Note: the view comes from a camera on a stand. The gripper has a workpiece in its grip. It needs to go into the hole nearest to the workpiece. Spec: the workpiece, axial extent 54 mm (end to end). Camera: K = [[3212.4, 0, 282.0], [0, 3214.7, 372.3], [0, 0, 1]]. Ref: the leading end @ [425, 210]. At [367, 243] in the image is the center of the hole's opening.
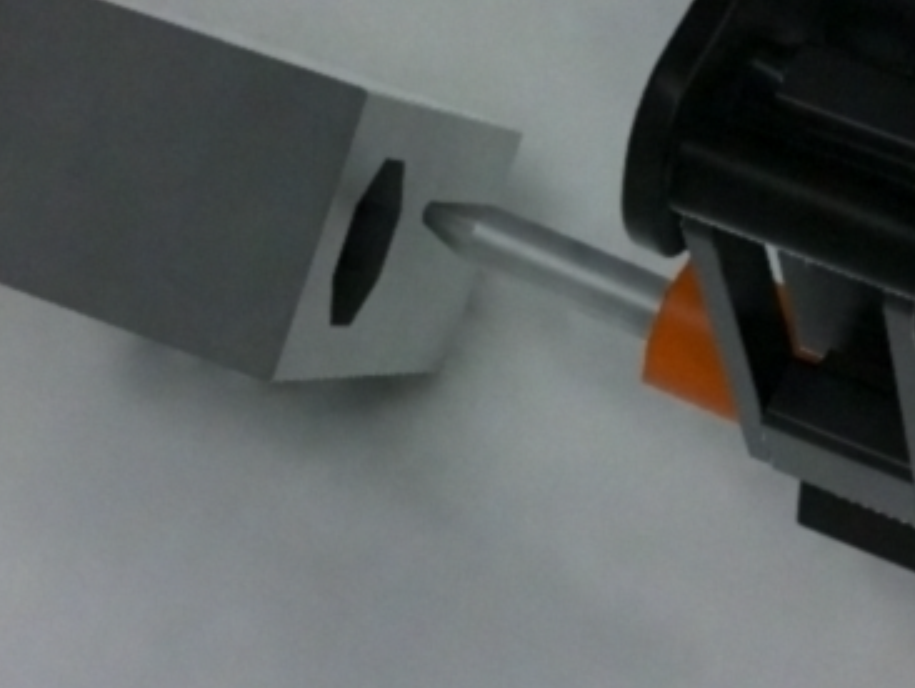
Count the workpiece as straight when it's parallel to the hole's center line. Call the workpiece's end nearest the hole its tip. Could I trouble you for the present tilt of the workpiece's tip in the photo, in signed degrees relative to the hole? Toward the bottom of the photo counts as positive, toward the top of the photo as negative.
-4°
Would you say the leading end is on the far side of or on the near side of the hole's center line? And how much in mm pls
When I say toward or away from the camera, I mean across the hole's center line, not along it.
far side, 8.1 mm
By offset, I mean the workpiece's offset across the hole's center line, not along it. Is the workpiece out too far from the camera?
Yes
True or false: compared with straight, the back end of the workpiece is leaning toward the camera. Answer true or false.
true
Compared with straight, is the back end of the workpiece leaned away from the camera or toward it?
Toward the camera
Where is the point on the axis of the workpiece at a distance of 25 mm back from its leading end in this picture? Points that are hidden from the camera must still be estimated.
[663, 312]
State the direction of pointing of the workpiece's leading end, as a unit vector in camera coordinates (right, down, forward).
[-0.86, -0.39, 0.32]
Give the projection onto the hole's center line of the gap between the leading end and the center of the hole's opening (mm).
2.2 mm
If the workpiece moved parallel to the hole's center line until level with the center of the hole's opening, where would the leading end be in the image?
[404, 203]
